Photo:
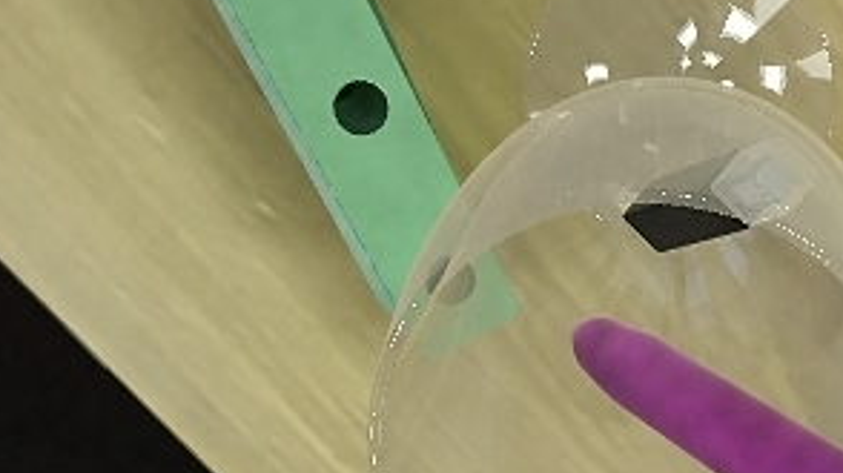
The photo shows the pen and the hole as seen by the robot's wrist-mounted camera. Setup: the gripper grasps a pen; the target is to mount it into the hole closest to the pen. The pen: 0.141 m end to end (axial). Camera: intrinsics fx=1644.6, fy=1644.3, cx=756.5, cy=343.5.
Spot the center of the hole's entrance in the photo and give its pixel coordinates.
(361, 108)
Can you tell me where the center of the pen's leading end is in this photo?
(579, 331)
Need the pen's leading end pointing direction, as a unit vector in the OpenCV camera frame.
[-0.48, -0.26, 0.84]
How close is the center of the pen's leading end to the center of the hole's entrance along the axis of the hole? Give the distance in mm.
144.5 mm
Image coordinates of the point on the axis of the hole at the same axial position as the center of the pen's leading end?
(612, 355)
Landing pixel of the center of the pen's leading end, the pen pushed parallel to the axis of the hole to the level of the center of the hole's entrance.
(337, 90)
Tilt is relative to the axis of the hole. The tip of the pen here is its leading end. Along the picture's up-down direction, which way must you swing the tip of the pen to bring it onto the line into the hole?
Upward
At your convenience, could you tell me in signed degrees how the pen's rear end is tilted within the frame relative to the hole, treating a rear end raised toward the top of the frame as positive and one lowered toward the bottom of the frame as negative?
+5°
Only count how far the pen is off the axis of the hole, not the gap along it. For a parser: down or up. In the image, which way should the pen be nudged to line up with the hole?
down
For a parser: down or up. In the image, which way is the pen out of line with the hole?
up
